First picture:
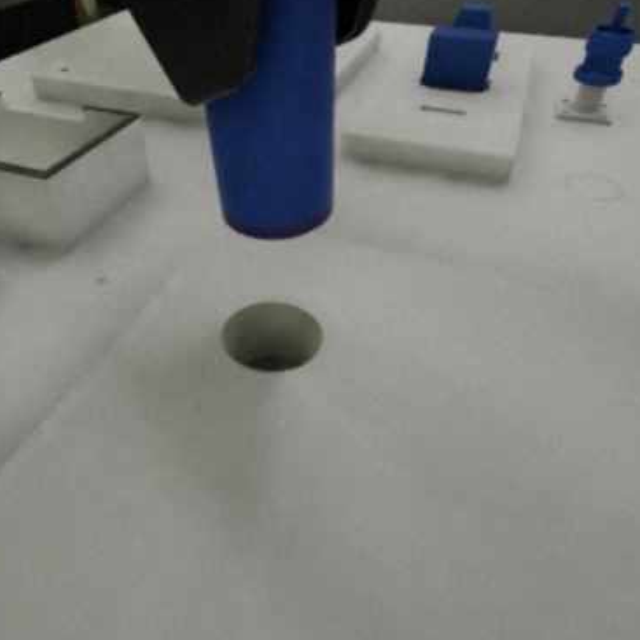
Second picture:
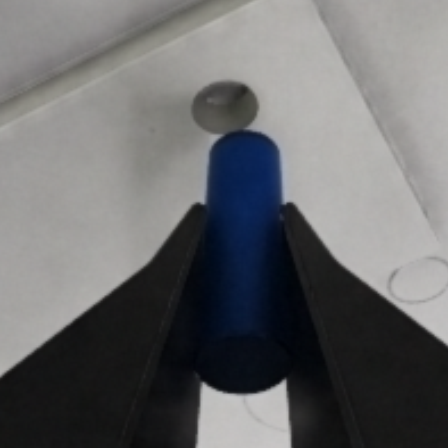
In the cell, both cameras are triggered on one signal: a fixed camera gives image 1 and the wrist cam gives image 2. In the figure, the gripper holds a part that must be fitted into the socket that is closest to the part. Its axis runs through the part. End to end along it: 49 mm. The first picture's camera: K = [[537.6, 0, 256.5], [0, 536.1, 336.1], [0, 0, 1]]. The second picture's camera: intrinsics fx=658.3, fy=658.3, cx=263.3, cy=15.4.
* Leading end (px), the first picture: [277, 208]
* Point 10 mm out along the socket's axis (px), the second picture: [228, 134]
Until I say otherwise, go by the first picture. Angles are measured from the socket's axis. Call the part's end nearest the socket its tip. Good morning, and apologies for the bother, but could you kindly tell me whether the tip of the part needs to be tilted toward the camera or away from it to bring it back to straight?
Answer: Toward
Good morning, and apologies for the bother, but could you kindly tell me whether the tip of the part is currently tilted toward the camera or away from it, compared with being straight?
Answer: Away
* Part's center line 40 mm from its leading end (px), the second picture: [245, 313]
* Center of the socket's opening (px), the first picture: [272, 334]
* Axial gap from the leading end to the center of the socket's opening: 21.4 mm
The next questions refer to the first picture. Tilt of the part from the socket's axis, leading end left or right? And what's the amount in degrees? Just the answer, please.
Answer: Right, 4.1°
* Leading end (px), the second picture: [244, 157]
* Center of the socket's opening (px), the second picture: [225, 108]
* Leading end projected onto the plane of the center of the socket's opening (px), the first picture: [276, 319]
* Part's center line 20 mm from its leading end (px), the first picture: [267, 63]
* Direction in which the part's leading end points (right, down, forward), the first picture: [0.09, 0.68, 0.72]
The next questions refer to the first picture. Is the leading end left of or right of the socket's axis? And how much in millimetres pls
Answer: Right, 0.7 mm
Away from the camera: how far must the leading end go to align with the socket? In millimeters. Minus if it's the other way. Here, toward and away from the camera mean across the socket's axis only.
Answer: -3.7
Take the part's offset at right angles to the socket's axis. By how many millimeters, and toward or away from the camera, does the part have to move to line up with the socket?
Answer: 3.7 mm toward the camera.
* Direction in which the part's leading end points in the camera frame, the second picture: [-0.03, -0.48, 0.88]
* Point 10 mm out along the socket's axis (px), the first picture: [272, 286]
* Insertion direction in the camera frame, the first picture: [0.02, 0.73, 0.68]
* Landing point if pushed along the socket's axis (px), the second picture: [236, 100]
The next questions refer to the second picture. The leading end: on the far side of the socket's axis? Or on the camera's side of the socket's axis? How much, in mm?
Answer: Camera's side, 2.0 mm
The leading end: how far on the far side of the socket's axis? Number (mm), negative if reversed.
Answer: -2.0
